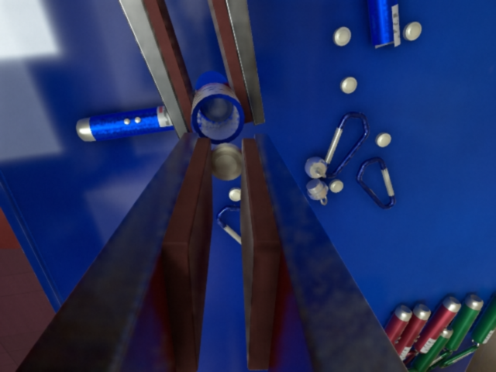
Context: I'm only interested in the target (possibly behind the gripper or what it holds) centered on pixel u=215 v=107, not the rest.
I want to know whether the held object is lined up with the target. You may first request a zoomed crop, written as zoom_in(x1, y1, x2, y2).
zoom_in(150, 60, 290, 200)
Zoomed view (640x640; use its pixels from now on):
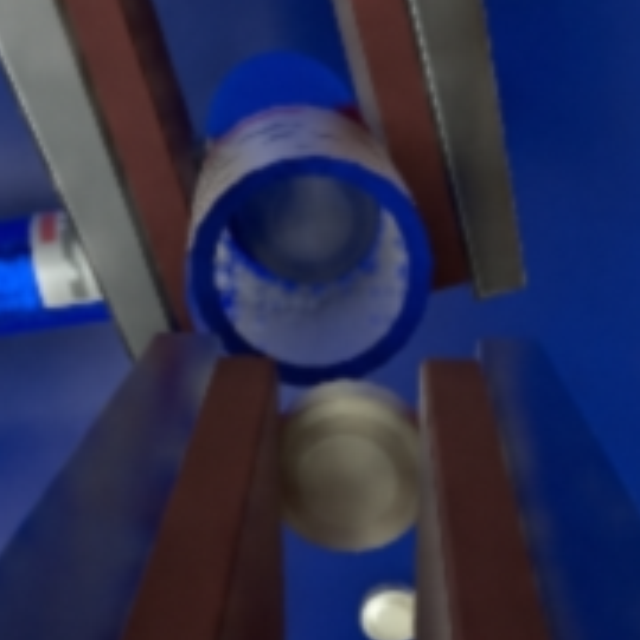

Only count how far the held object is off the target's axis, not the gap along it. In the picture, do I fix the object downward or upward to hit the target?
Fix it upward in the picture.

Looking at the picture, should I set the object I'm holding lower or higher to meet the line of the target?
higher

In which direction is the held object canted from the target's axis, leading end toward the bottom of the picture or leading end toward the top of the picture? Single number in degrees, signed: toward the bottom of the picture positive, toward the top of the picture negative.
1

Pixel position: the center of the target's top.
(301, 219)

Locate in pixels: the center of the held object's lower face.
(350, 456)

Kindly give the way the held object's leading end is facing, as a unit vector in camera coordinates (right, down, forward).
[-0.04, -0.44, 0.90]

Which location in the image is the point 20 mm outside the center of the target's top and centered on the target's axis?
(309, 302)

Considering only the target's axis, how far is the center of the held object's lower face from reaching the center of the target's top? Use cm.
Unclear when looking along the axis: roughly 1.30 to 2.40 cm. A side view would help.

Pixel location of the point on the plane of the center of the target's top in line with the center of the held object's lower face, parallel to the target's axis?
(336, 362)

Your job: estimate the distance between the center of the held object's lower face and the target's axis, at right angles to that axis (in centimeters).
0.96
